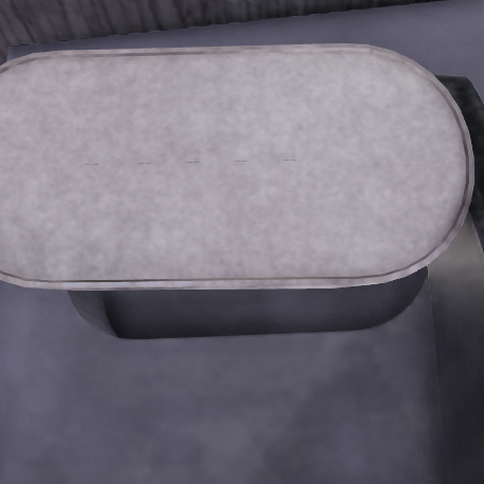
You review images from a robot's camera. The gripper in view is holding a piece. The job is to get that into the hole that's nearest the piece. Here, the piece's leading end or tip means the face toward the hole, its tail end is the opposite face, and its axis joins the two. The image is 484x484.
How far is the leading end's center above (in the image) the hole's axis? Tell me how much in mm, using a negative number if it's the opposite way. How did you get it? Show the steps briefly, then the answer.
Leading end at (214, 195), hole at (240, 246)
Gap along the axis ≈ 24.1 mm
Pushed straight in, it lands at (239, 232)
Its miss has a component of 13.5 px up in the image
Scale that way ≈ 4.96 px/mm
Offset = 13.5 / 4.96 = 2.7 mm
Final answer: 2.7

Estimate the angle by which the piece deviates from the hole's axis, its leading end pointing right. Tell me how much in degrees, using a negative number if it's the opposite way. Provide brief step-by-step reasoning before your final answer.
Leading end at (214, 195)
30 mm back along its center line: (205, 173)
If it were straight, that would be at (172, 133)
The difference has a component of 31.2 px right
At about 6.6 px/mm, that's 31.2 / 6.6 = 4.7 mm
Its tail end leans asin(4.7 / 30) = 9° that way, so its leading end points left
Final answer: -9

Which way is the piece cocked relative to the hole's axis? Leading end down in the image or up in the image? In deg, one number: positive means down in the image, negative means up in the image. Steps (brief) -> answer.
Leading end at (214, 195)
30 mm back along its center line: (205, 173)
If it were straight, that would be at (172, 133)
The difference has a component of 40.6 px down in the image
At about 6.39 px/mm, that's 40.6 / 6.39 = 6.4 mm
Its tail end leans asin(6.4 / 30) = 12° that way, so its leading end points up in the image
Final answer: -12

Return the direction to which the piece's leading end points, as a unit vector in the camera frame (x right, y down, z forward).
[0.05, 0.29, 0.96]

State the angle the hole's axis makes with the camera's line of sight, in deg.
18 degrees

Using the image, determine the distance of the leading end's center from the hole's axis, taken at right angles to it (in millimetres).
2.7 mm
